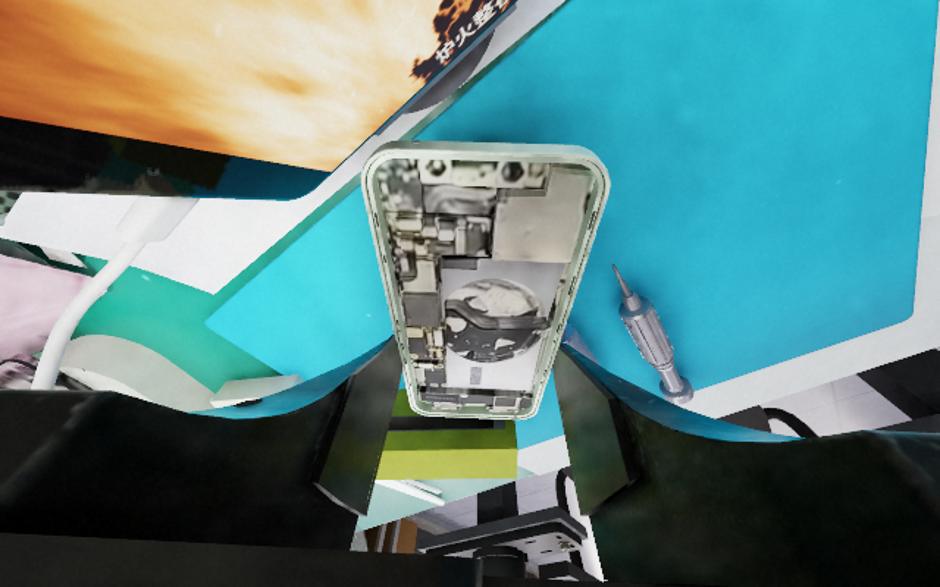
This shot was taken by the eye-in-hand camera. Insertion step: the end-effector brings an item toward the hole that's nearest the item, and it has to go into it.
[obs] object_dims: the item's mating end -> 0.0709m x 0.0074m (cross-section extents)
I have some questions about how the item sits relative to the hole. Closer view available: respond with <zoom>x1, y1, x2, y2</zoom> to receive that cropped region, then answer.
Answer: <zoom>280, 30, 690, 440</zoom>
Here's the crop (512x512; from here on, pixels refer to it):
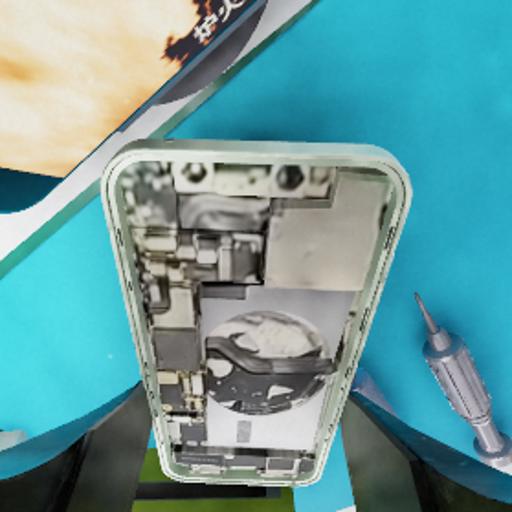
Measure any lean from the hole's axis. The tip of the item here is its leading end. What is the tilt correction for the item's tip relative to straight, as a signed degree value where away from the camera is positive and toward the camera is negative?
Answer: -7°
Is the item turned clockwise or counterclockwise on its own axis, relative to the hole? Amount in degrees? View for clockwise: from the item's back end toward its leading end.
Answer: clockwise, 1 degree
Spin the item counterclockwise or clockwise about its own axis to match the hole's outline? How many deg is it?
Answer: counterclockwise, 1 degree
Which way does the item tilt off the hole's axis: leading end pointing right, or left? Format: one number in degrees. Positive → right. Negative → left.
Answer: -4
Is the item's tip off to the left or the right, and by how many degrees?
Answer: The left, 4°
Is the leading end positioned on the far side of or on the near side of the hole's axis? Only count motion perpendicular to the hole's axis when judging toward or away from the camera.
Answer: near side
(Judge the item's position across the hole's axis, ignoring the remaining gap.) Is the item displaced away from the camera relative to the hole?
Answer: No
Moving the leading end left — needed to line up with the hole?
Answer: yes
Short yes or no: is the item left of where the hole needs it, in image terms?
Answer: No
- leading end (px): x=240, y=477
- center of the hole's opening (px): x=192, y=490
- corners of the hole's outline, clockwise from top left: x=122, y=483, x=265, y=480, x=266, y=496, x=117, y=499
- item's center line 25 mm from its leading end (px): x=241, y=448
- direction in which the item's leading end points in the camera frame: [-0.02, 0.75, 0.67]
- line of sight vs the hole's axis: 33 degrees
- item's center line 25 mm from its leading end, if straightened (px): x=236, y=443
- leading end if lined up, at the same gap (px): x=189, y=477
